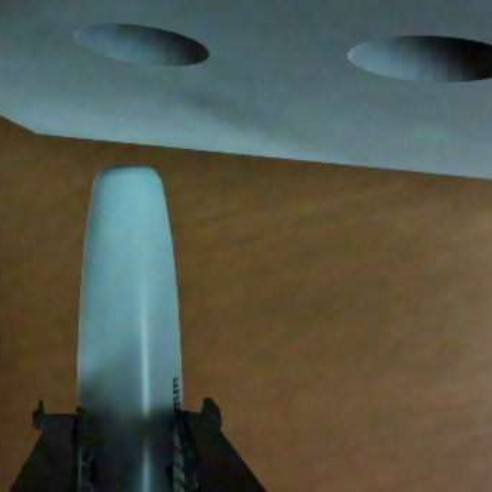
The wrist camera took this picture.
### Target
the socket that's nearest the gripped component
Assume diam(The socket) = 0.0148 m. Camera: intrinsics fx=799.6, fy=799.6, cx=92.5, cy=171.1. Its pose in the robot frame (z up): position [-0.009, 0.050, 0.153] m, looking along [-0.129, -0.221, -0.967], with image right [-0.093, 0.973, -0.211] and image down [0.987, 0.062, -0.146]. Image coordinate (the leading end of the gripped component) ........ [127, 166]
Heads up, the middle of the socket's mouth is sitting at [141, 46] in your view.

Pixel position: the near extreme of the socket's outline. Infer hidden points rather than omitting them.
[144, 26]

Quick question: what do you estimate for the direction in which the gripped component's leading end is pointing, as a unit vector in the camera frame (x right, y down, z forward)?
[-0.01, -1.00, 0.07]

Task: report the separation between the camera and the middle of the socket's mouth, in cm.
8.8 cm

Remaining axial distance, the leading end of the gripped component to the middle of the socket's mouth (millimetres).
12 mm

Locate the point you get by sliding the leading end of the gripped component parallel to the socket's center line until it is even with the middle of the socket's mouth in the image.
[142, 67]

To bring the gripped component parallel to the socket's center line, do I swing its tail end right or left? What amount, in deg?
left, 10°

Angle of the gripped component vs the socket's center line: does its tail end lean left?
no

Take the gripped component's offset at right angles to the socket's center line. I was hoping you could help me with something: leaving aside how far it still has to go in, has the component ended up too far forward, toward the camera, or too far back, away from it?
back

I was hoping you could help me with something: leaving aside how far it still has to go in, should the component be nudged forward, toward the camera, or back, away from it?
forward

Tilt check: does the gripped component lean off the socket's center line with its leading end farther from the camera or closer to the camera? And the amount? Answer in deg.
closer, 3°

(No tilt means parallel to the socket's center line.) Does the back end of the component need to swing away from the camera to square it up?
No

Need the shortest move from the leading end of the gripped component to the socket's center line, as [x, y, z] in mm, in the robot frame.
[0.1, 1.2, 8.9]

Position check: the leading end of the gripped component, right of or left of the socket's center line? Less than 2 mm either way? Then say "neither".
neither

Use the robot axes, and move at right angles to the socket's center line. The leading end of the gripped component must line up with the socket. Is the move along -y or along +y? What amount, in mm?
+y, 1 mm

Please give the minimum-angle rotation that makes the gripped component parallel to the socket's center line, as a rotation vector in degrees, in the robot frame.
[0, -5, -9]
